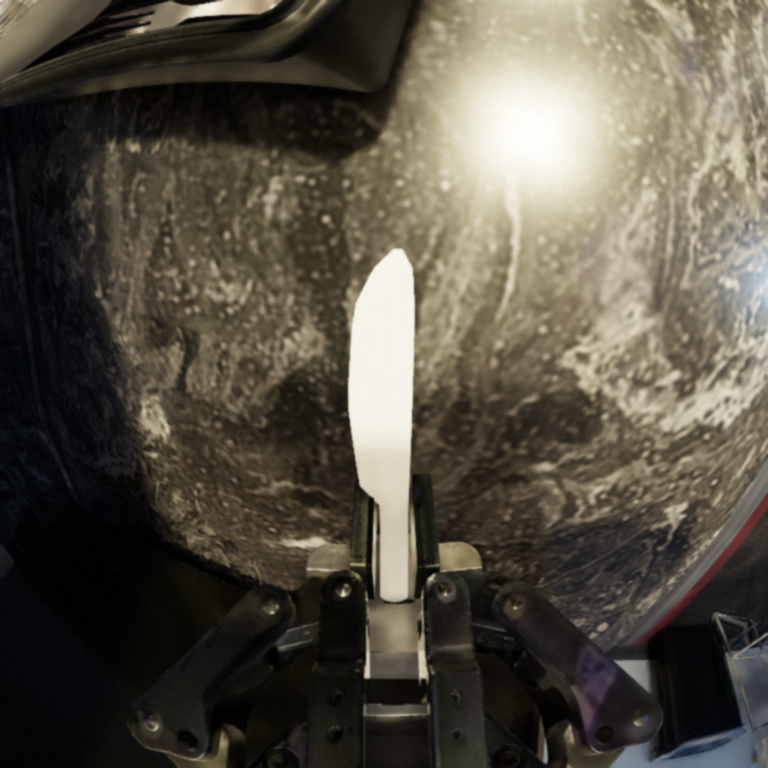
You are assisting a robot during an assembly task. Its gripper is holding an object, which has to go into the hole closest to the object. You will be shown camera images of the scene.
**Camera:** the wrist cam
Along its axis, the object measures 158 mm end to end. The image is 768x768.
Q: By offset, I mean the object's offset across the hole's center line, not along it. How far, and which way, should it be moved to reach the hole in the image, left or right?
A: 2.1 mm right

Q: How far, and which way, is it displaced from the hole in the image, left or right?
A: 2.1 mm left

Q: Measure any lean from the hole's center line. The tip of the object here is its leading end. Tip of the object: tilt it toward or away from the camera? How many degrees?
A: Toward, 9°

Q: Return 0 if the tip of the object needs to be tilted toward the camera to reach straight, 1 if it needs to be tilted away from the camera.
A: 0

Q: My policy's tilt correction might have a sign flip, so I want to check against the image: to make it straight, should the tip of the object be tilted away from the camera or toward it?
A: The tip should be tilted toward the camera.

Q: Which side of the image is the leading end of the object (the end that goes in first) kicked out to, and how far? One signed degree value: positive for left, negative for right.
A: 2°

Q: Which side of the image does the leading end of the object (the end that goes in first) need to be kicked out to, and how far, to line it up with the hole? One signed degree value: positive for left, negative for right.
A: -2°

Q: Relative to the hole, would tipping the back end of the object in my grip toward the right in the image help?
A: No
